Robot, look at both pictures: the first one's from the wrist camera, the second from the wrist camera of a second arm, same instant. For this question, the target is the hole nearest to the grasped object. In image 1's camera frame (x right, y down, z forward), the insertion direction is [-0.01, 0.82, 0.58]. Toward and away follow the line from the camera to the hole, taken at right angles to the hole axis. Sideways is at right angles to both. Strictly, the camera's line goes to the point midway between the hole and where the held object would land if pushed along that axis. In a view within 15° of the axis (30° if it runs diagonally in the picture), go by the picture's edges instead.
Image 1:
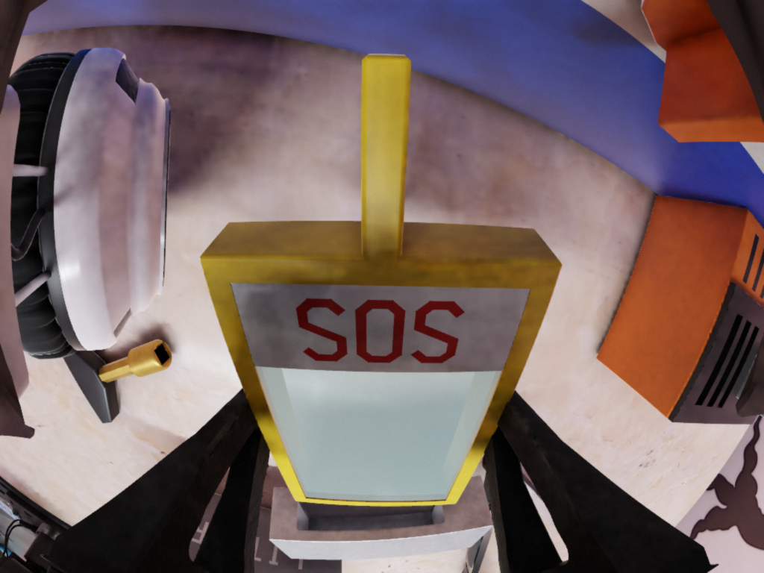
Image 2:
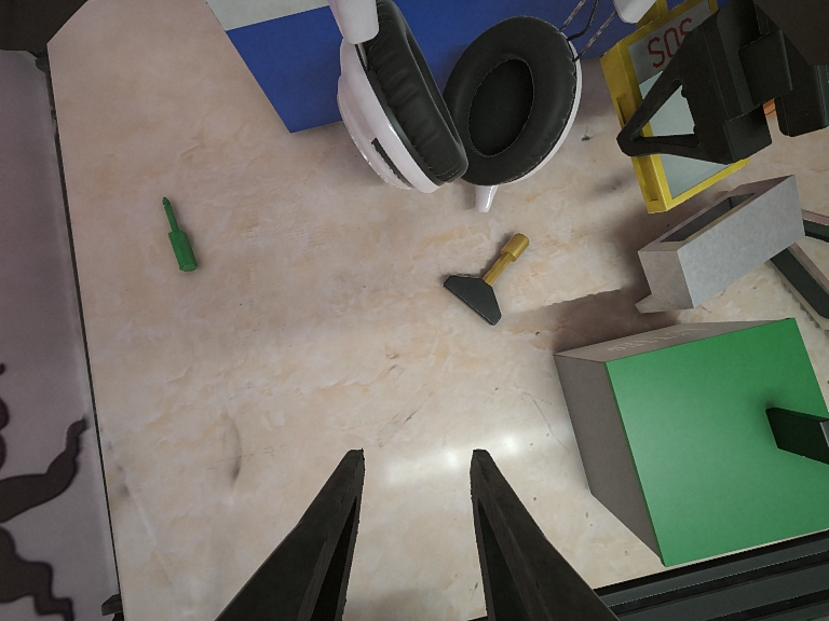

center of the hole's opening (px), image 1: (370, 513)
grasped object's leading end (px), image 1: (375, 490)
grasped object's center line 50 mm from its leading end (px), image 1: (377, 433)
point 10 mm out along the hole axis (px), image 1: (369, 507)
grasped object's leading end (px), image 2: (697, 189)
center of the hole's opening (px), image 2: (706, 218)
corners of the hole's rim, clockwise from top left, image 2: (658, 242), (728, 196), (758, 191), (682, 241)
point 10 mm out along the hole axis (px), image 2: (703, 206)
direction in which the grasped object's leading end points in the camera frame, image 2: [0.50, 0.83, 0.24]
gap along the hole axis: 23 mm
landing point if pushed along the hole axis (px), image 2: (704, 216)
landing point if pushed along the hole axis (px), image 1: (376, 506)
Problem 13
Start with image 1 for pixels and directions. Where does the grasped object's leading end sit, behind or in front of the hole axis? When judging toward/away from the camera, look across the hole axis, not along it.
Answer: behind
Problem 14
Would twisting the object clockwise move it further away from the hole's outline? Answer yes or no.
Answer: Yes
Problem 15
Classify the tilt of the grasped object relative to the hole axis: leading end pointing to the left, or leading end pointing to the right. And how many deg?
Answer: left, 1°
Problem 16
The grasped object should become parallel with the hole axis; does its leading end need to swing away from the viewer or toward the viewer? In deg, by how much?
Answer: away, 1°
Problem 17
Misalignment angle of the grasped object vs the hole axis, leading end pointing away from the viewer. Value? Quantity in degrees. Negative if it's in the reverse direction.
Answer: -1
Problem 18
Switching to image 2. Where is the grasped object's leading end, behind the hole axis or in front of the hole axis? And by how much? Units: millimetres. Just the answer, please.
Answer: behind, 5 mm
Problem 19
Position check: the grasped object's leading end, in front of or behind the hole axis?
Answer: behind
